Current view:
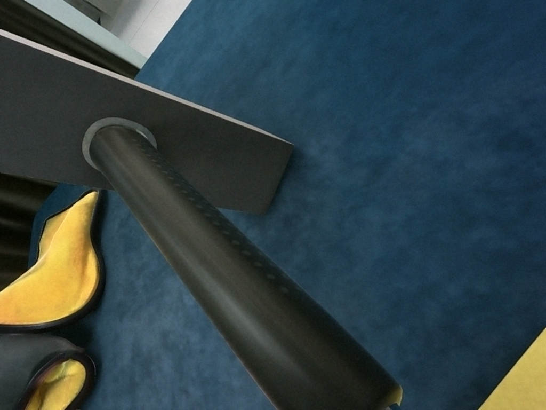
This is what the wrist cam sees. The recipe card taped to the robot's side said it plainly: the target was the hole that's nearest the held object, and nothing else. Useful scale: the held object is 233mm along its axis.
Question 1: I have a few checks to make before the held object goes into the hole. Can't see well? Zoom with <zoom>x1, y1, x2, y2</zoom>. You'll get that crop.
<zoom>70, 60, 260, 250</zoom>
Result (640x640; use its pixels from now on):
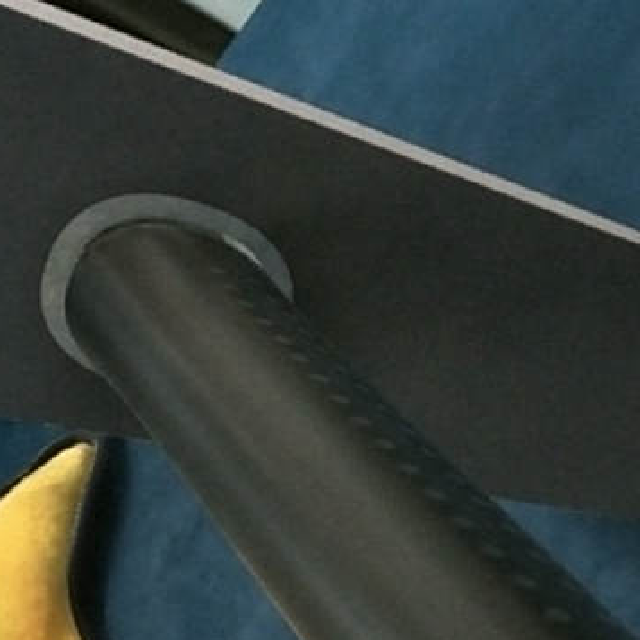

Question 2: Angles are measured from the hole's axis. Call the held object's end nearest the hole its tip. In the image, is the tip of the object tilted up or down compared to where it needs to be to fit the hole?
up

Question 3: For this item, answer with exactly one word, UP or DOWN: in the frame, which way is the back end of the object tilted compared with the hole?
DOWN

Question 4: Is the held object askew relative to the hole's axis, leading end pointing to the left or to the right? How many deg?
1° left

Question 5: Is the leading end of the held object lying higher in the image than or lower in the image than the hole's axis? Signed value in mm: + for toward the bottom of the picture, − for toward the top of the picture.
-3.1

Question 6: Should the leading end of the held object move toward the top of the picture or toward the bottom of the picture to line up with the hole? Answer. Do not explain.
down

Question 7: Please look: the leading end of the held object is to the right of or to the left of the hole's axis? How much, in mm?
2.7 mm left

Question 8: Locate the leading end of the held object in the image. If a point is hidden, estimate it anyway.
(165, 298)

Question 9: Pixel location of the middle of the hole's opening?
(174, 298)

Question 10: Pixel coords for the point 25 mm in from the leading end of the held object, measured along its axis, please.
(241, 385)

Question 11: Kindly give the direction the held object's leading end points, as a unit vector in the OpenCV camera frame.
[-0.60, -0.46, 0.65]

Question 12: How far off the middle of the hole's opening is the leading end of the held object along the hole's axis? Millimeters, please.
8.0 mm

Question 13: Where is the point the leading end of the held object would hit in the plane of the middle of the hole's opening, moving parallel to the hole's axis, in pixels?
(147, 279)

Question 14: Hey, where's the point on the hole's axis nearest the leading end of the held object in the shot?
(193, 318)
